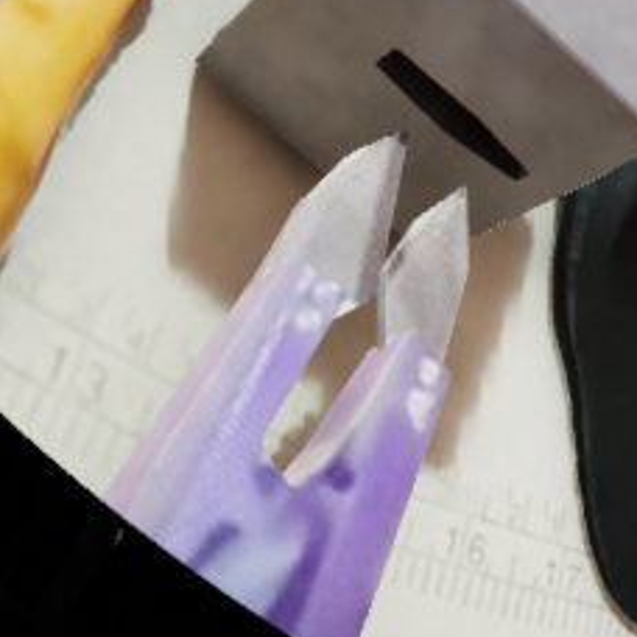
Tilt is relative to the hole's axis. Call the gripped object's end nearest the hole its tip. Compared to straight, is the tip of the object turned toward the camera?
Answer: No

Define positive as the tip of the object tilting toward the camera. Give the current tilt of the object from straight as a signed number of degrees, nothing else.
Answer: -16
